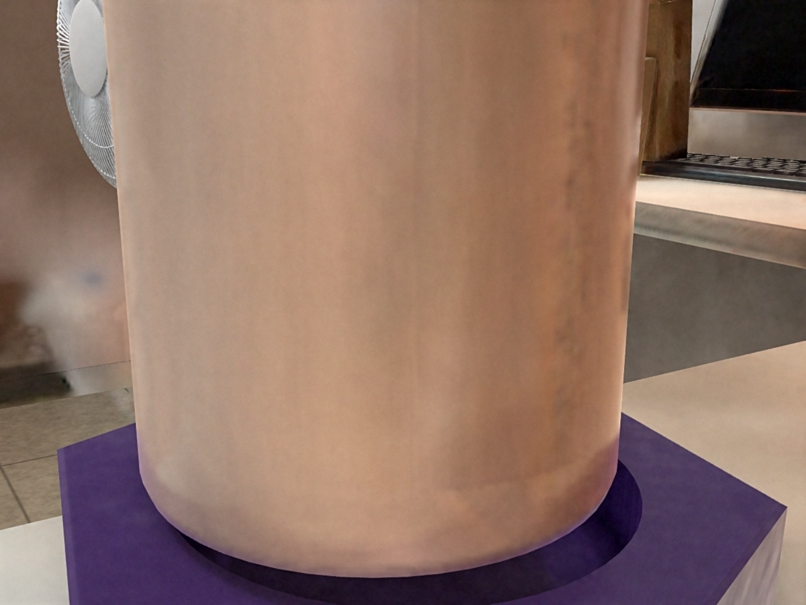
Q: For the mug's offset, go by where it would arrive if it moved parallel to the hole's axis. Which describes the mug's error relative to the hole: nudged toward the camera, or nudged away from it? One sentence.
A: It's nudged toward the camera.
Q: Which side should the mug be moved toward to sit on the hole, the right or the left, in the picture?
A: right
